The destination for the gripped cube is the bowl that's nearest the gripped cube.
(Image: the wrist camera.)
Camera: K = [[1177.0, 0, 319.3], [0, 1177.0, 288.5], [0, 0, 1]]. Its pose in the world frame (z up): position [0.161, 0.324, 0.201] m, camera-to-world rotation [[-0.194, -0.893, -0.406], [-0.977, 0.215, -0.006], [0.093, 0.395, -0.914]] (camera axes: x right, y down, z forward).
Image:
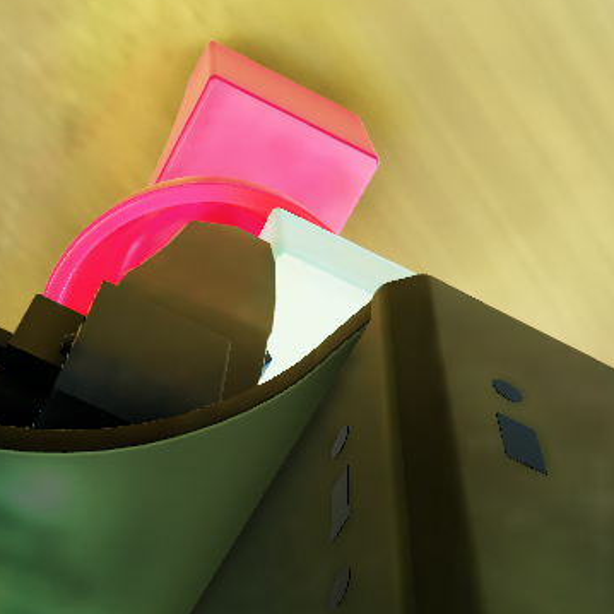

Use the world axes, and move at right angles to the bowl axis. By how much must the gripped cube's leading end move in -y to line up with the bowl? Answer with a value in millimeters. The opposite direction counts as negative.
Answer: -15

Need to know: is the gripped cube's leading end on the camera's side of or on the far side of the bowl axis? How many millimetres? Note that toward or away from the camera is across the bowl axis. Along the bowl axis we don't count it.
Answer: Camera's side, 4 mm

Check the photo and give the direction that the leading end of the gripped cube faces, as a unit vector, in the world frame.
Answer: [-0.12, -0.01, -0.99]

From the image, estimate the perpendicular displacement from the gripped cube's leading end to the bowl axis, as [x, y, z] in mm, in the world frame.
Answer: [-2.7, 14.8, 0.0]

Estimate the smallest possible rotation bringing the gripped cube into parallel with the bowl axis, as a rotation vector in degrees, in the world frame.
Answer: [0, -7, 0]

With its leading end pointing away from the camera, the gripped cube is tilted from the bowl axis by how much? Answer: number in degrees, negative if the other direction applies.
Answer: 7
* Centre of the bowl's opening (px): (209, 347)
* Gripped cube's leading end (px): (311, 317)
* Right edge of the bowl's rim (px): (361, 330)
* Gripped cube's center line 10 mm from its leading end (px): (316, 342)
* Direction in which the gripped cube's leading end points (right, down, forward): [-0.06, -0.28, 0.96]
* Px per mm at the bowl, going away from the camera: 6.5
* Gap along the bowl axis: 3 mm
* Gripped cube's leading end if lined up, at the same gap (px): (209, 358)
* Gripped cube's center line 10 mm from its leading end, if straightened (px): (318, 350)
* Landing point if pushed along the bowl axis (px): (309, 307)
